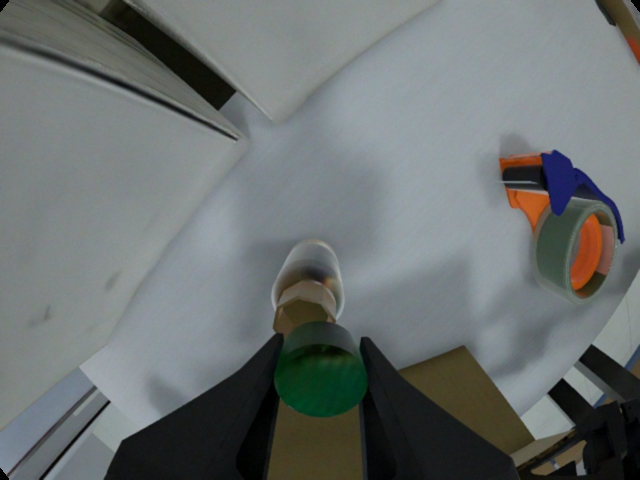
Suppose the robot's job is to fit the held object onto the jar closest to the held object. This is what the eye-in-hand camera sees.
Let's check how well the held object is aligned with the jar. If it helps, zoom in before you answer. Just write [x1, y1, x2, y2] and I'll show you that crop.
[220, 240, 400, 420]
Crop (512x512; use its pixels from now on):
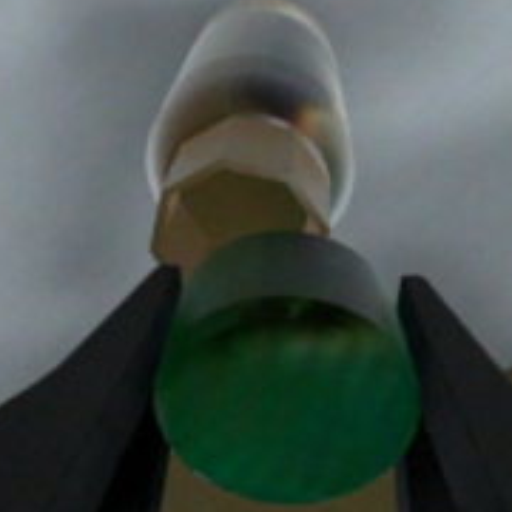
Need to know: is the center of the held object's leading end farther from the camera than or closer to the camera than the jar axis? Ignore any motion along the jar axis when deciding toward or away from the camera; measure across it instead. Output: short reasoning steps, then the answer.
Leading end at [286, 329], jar at [238, 243]
Gap along the axis ≈ 6.6 mm
Pushed straight on, it lands at [288, 304]
Its miss has a component of 55.9 px farther from the camera
Scale that way ≈ 5.67 px/mm
Offset = 55.9 / 5.67 = 9.9 mm
Final answer: farther
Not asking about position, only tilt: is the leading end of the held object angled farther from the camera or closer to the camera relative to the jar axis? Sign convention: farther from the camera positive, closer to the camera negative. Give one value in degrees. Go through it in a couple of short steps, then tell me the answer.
Leading end at [286, 329]
20 mm back along its center line: [283, 404]
If it were straight, that would be at [282, 421]
The difference has a component of 15.3 px closer to the camera
At about 5.96 px/mm, that's 15.3 / 5.96 = 2.6 mm
Its tail end leans asin(2.6 / 20) = 7° that way, so its leading end points farther from the camera
Final answer: 7
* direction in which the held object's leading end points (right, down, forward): [0.02, -0.06, 1.00]
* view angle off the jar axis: 29 degrees
